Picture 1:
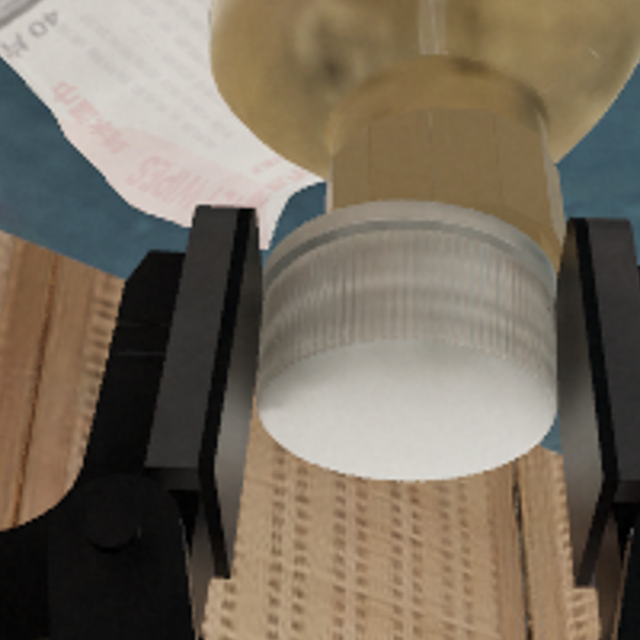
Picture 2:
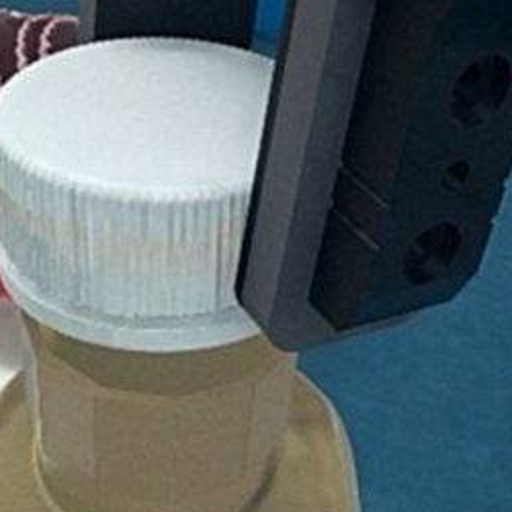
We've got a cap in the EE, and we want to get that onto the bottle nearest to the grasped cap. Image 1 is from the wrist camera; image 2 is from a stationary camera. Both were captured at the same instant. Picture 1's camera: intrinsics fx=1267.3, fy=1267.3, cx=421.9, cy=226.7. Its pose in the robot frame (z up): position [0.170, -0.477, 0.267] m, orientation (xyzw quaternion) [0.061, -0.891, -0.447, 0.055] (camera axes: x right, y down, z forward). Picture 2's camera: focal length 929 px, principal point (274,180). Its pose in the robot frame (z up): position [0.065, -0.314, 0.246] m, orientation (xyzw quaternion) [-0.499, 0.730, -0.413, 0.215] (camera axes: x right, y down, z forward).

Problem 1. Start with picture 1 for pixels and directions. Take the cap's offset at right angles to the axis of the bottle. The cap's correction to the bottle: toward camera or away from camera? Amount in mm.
Away from camera, 2.6 mm.
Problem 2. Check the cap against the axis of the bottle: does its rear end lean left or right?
Left
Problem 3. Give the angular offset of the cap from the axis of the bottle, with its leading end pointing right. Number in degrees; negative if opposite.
+3
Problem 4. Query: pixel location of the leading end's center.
(408,289)
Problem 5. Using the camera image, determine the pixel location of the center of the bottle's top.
(447,274)
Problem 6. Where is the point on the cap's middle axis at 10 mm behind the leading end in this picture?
(407,356)
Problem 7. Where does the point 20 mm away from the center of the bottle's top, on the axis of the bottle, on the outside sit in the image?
(456,409)
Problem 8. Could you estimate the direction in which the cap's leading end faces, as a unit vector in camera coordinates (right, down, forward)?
[0.01, -0.80, 0.60]
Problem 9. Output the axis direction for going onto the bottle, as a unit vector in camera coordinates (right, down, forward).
[-0.04, -0.80, 0.59]
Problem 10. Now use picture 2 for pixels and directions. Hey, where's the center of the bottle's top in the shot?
(165,298)
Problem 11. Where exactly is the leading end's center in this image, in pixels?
(164,242)
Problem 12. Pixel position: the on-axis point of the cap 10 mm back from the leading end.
(164,170)
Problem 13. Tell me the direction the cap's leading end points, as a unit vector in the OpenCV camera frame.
[-0.07, 0.85, 0.53]
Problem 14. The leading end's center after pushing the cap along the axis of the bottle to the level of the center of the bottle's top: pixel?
(163,266)
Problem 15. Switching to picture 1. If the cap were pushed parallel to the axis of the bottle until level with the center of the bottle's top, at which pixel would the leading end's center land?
(407,266)
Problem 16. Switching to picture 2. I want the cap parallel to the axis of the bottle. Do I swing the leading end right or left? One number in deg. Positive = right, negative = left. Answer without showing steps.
-1
